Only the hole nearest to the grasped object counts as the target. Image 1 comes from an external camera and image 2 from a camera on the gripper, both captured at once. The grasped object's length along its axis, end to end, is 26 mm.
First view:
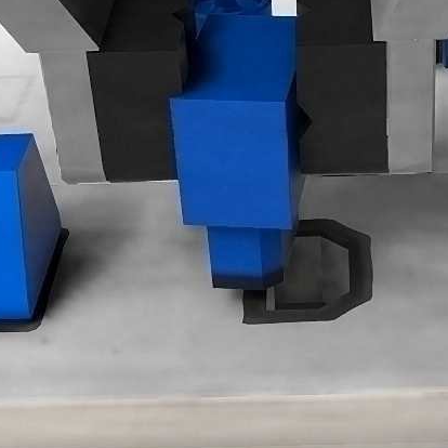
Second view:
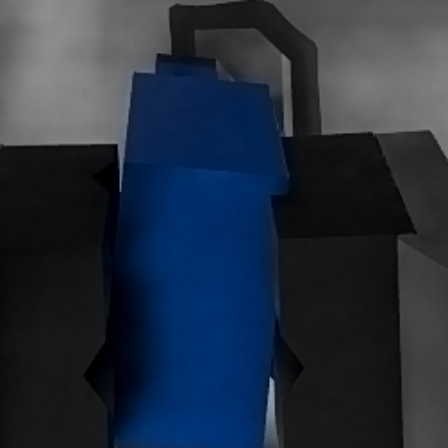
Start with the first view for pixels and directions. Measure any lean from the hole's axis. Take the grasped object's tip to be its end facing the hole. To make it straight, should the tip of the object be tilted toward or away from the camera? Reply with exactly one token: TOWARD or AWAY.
TOWARD
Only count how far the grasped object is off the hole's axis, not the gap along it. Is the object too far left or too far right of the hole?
left
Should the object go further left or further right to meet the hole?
right
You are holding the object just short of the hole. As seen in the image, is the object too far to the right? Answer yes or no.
No
